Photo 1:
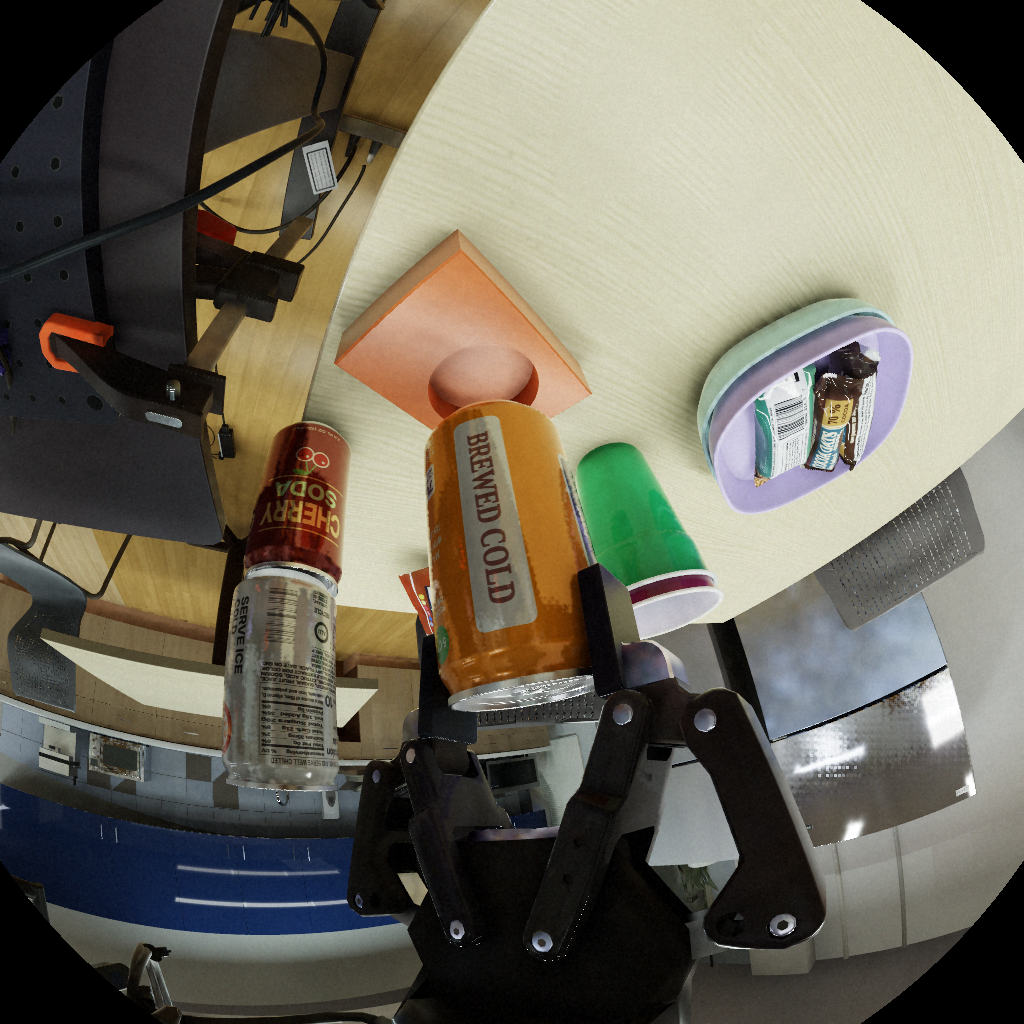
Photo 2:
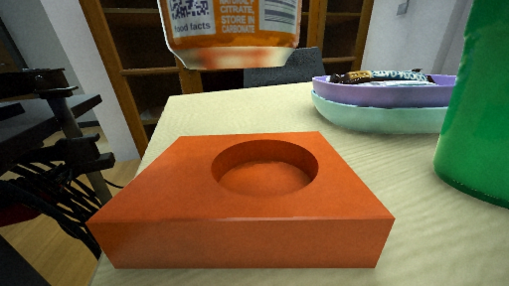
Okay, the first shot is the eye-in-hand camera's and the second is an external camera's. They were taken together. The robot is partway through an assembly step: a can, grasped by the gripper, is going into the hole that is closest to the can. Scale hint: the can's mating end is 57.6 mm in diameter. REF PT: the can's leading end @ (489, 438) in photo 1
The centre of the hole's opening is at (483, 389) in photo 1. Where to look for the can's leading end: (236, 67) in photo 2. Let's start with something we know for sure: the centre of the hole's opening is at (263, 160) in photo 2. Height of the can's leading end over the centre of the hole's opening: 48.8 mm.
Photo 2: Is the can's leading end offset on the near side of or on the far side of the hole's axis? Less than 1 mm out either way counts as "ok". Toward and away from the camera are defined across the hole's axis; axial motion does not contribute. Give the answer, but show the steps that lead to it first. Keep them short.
Photo 2: leading end at (236, 67), hole at (263, 160)
Photo 1: leading end at (489, 438), hole at (483, 389)
Let g be the gap along the axis, d the offset away from photo 2's camera, and s the offset to the right in photo 2
s ≈ -11.5 mm
In photo 2 it looks 45.2 mm out along the axis: 0.86 g + 0.51 d + 0.04 s = 45.2
In photo 1 it looks 21.0 mm out along the axis: 0.64 g - 0.45 d + 0.62 s = 21.0
Solving: g = 48.9 mm, d = 7.1 mm
Final answer: far side
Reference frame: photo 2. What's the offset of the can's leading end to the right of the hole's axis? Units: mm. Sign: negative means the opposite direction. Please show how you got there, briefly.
Leading end at (236, 67), hole at (263, 160)
Gap along the axis ≈ 48.8 mm
Pushed straight in, it lands at (243, 155)
Its miss has a component of 19.6 px left
Scale that way ≈ 1.71 px/mm
Offset = 19.6 / 1.71 = 11.5 mm
Final answer: -11.5
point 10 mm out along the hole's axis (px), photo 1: (485, 402)
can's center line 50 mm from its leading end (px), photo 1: (508, 541)
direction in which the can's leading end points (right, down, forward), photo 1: [-0.16, -0.84, 0.53]
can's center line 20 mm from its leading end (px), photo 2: (233, 17)
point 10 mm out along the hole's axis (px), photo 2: (263, 144)
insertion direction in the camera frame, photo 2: [0.05, 0.91, 0.42]
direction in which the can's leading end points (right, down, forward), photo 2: [0.02, 0.91, 0.42]
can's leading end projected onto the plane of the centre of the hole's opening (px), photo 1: (479, 370)
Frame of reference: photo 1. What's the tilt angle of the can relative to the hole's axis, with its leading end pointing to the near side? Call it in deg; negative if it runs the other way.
1
